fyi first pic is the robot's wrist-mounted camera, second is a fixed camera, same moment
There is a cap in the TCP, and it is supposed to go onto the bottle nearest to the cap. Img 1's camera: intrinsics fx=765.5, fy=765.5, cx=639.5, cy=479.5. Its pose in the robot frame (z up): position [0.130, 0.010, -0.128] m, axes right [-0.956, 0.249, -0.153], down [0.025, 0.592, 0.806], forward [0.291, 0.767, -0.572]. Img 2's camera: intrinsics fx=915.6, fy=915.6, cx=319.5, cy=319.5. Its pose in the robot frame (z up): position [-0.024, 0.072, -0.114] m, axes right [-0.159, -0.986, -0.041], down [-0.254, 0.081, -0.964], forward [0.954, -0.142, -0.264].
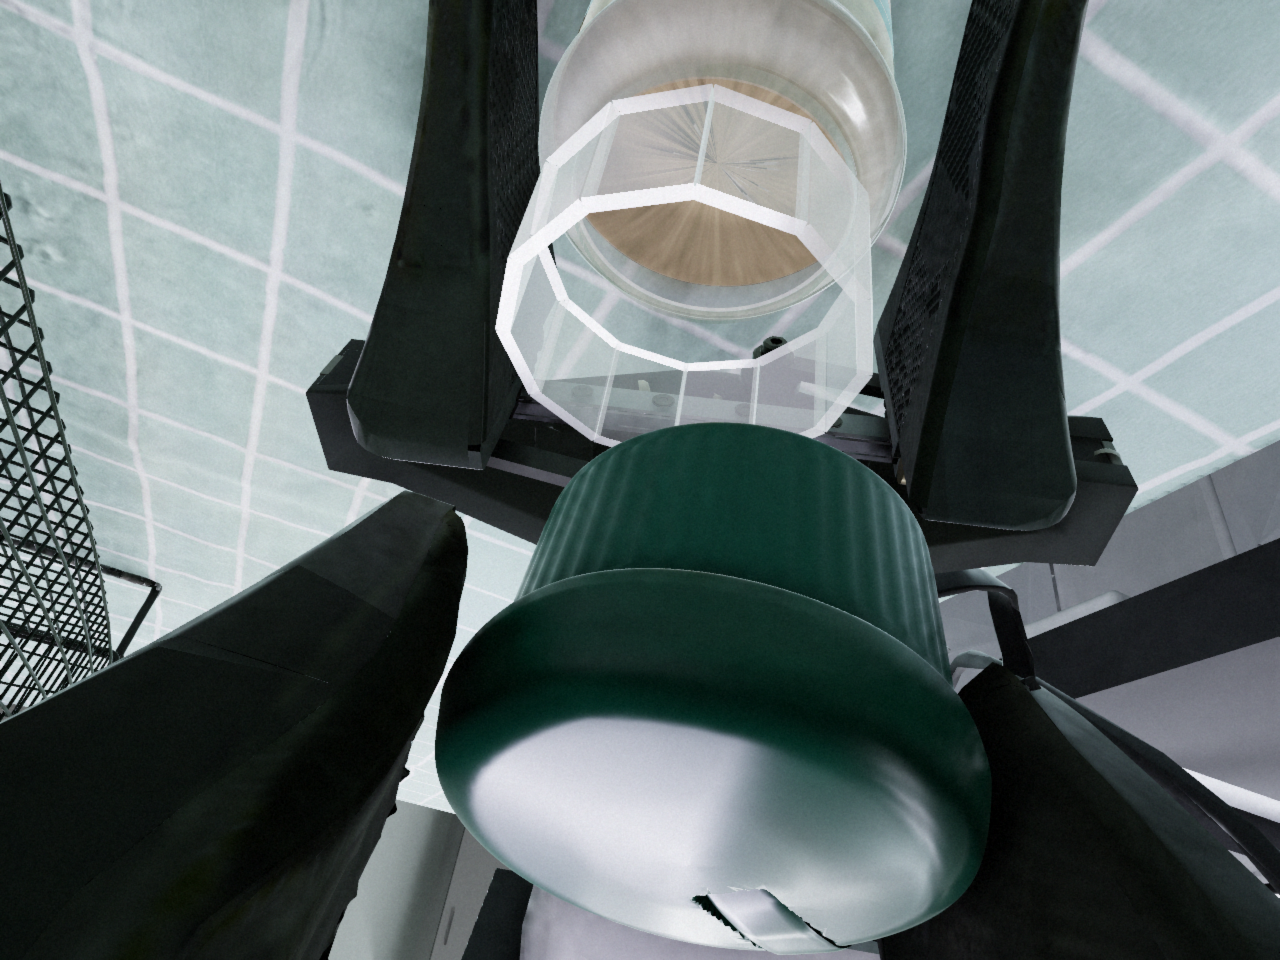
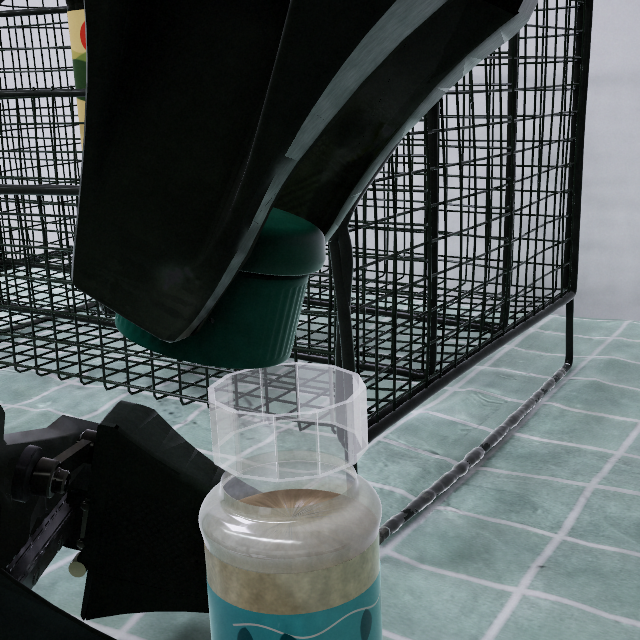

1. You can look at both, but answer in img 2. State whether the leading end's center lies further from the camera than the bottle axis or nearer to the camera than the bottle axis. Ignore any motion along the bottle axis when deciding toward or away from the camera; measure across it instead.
nearer
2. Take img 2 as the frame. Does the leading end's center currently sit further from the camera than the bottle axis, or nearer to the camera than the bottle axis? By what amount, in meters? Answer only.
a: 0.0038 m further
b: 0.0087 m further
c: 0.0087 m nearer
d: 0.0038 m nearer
d
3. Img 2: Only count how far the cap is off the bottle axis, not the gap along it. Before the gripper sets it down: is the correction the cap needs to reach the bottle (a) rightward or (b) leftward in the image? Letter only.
a
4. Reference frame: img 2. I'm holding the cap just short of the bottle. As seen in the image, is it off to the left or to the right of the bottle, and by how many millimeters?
To the left, 15.0 mm
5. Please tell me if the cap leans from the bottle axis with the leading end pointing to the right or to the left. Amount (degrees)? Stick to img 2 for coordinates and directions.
left, 15°
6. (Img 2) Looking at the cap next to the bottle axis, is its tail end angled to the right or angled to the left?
right
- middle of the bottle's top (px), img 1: (679, 353)
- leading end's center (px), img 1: (730, 576)
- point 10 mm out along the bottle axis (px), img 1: (662, 447)
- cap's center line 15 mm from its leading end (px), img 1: (711, 724)
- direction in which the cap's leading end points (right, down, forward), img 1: [0.18, -0.62, 0.76]
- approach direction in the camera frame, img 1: [0.15, -0.81, 0.57]
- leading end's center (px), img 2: (203, 336)
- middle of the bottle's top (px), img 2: (285, 386)
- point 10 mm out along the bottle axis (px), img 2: (283, 338)
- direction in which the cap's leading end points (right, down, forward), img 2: [-0.22, 0.94, 0.25]
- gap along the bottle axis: 0.0124 m
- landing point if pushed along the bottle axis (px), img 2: (208, 398)
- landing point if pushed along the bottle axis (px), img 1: (741, 463)
